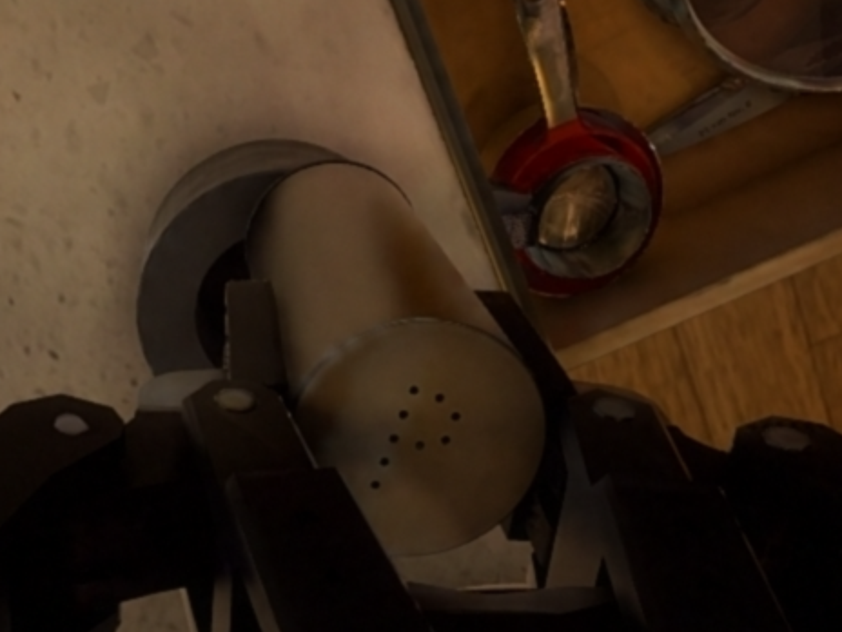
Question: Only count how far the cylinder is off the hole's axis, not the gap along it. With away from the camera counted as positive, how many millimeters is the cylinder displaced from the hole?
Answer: -11.6 mm
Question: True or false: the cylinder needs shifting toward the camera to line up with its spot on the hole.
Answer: False
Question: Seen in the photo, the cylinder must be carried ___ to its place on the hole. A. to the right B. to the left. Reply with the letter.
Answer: B
